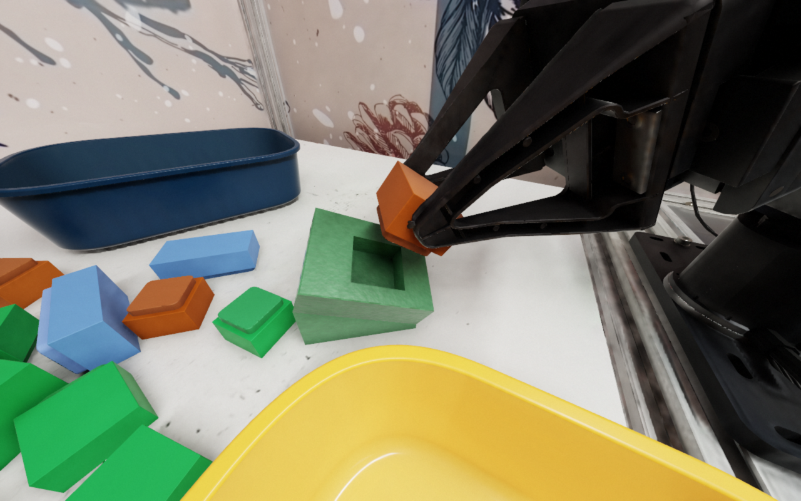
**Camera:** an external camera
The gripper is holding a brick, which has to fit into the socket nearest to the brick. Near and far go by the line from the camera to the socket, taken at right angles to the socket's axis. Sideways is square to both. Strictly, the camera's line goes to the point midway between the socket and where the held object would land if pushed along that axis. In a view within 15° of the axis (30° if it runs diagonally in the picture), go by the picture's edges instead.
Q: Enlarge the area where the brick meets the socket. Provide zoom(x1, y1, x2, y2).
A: zoom(270, 160, 450, 340)
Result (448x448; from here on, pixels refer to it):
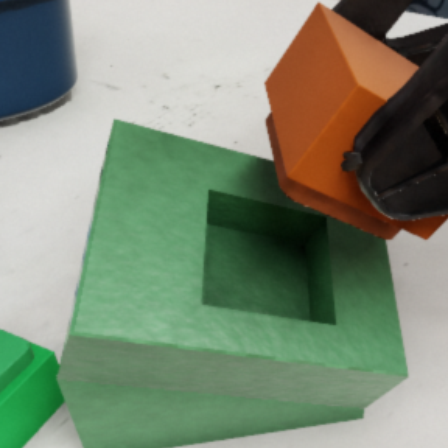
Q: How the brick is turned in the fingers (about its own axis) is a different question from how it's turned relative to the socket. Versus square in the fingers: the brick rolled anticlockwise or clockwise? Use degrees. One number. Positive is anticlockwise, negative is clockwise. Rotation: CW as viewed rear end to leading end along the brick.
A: 0
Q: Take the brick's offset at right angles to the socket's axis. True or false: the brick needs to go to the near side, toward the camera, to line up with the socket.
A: False
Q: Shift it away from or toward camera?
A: Away
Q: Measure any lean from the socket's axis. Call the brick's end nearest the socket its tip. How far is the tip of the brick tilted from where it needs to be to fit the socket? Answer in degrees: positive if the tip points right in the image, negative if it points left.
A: -4°
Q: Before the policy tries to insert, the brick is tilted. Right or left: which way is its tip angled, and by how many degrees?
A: Left, 4 degrees
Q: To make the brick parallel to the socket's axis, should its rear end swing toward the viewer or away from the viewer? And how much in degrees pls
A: toward, 17°
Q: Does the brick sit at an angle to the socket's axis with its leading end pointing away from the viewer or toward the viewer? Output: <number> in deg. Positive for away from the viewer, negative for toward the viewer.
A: -17
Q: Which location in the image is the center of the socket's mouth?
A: [270, 255]
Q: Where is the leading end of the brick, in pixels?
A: [327, 178]
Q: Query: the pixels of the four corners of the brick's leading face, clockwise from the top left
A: [262, 114], [362, 164], [396, 245], [280, 196]
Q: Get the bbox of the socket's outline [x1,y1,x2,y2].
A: [201, 189, 336, 325]
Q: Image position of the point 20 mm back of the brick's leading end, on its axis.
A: [391, 99]
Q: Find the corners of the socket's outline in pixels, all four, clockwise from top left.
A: [208, 189], [326, 216], [336, 325], [201, 304]
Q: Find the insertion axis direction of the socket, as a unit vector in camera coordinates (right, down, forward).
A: [-0.43, 0.56, 0.71]
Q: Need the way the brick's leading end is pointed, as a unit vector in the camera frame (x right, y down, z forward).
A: [-0.57, 0.68, 0.46]
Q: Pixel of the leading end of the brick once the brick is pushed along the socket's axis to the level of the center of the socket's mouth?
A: [259, 276]
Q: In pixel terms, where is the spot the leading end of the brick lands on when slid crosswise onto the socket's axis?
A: [338, 157]
